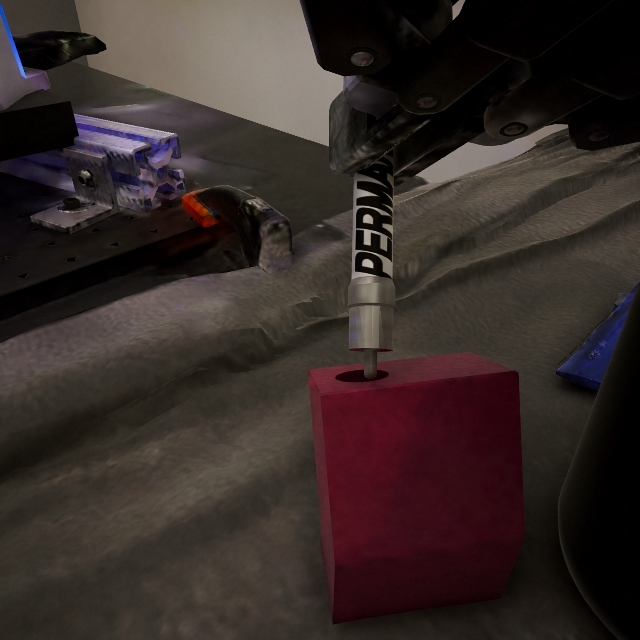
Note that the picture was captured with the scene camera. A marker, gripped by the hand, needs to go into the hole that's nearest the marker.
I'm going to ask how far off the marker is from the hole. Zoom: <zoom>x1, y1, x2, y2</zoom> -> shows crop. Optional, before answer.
<zoom>320, 210, 520, 410</zoom>
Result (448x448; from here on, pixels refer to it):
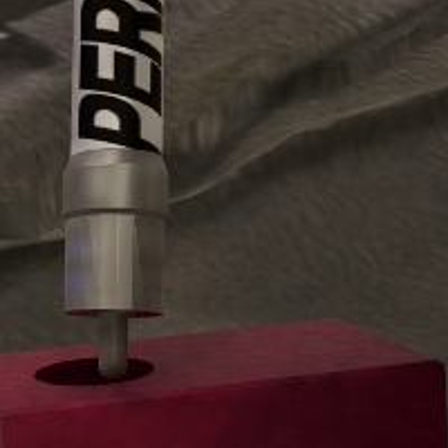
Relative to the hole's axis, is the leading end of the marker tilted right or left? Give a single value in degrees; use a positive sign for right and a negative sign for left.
-5.2
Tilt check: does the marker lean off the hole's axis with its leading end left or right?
Left
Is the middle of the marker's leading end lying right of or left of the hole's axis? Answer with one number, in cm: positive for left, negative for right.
-0.21
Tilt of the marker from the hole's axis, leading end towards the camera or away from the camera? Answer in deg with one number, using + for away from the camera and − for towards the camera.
-15.6
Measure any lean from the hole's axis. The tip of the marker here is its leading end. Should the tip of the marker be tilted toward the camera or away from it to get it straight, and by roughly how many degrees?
Away from the camera, 15.6°
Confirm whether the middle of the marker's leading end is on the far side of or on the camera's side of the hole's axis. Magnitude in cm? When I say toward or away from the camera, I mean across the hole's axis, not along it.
0.49 cm to the camera's side
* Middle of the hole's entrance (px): [93, 371]
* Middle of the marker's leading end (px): [112, 379]
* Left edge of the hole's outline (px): [33, 375]
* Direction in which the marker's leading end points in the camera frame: [-0.03, 0.99, -0.14]
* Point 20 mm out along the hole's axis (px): [81, 204]
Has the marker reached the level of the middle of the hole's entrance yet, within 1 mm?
Yes
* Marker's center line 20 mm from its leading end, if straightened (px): [100, 207]
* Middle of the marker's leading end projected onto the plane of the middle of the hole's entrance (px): [112, 379]
